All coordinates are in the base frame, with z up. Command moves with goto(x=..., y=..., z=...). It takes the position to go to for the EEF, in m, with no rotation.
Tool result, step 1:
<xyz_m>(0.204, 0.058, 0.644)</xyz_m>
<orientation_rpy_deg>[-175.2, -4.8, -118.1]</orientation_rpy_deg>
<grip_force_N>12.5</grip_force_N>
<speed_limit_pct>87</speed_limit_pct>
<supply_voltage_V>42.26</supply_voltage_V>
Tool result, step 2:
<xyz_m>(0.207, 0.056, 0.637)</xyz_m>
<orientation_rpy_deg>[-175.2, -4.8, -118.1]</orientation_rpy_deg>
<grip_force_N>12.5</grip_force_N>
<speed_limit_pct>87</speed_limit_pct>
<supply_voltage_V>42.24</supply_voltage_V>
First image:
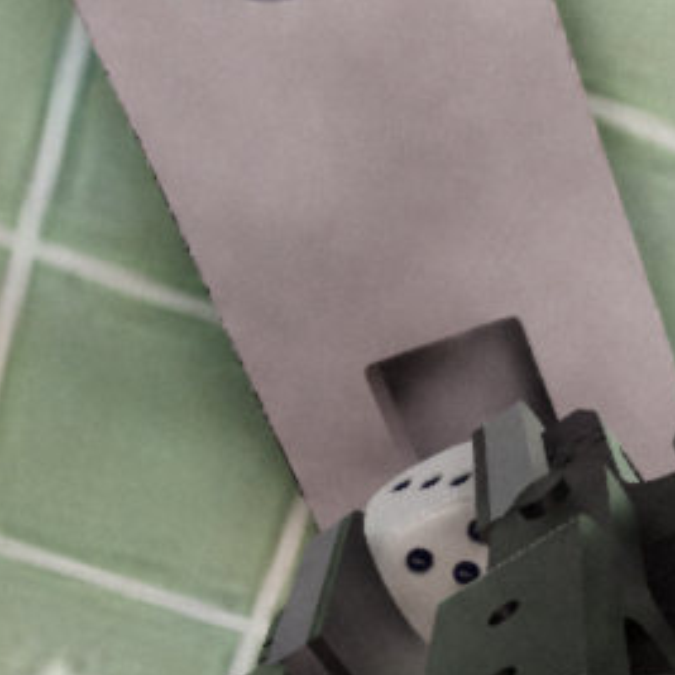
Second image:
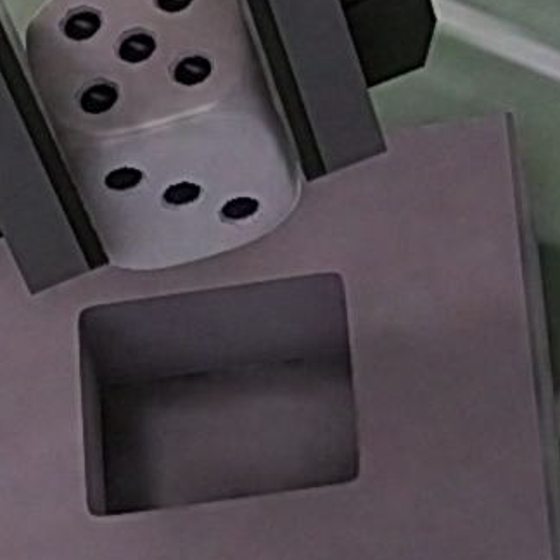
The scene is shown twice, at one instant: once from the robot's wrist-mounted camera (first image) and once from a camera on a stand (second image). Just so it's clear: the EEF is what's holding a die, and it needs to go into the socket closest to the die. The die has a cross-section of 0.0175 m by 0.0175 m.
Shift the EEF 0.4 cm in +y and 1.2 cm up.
goto(x=0.207, y=0.060, z=0.649)
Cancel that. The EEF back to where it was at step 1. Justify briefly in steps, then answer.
Now at (0.207, 0.056, 0.637)
Move by (-0.003, 0.002, 0.007)
x: 0.207 - 0.003 = 0.204
y: 0.056 + 0.002 = 0.058
z: 0.637 + 0.007 = 0.644
=> goto(x=0.204, y=0.058, z=0.644)
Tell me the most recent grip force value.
12.5 N
